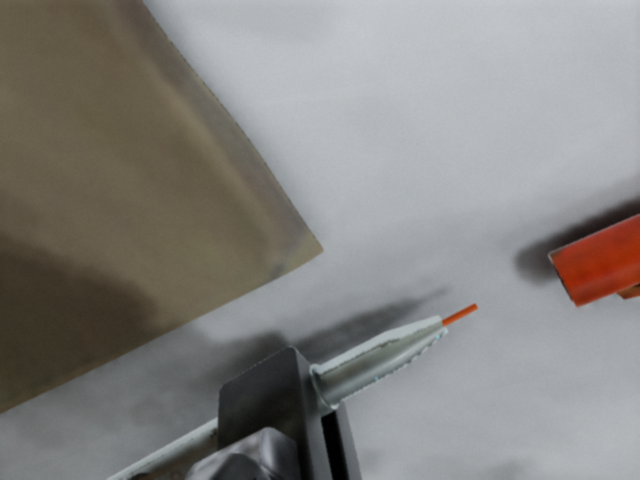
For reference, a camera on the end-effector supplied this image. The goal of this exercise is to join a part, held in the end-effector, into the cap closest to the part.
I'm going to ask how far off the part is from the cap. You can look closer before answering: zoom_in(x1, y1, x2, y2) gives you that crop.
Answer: zoom_in(290, 140, 630, 480)
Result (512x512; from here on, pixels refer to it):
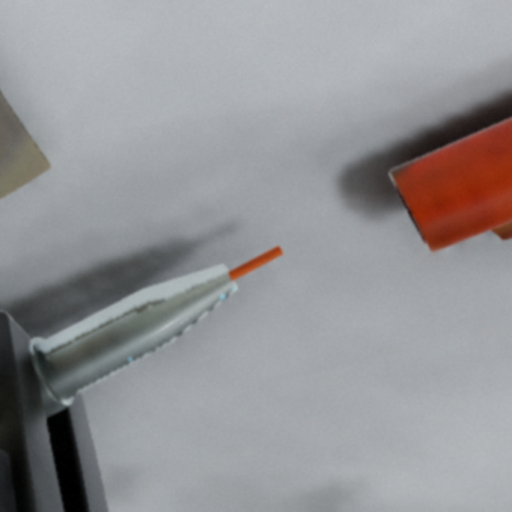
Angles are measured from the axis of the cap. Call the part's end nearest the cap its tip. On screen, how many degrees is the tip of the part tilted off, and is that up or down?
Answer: 5°, up
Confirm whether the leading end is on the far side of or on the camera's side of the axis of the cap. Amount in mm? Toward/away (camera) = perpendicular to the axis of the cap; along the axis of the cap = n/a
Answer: Hard to tell from this view: probably between 18 mm to the camera's side and 5 mm to the far side. I'd look again from closer, or from another side.
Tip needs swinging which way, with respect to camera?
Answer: Toward the camera.
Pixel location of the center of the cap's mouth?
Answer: (409,211)
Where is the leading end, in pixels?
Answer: (281,249)
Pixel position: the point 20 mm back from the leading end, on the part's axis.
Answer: (157,315)
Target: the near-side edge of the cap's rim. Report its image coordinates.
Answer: (410,211)
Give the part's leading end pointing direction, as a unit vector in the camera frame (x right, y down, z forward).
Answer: [0.83, -0.51, -0.22]
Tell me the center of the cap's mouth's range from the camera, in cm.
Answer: 12.2 cm
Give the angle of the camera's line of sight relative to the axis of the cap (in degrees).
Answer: 88
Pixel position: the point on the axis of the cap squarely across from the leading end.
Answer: (290,260)
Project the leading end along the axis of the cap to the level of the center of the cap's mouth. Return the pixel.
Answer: (403,198)
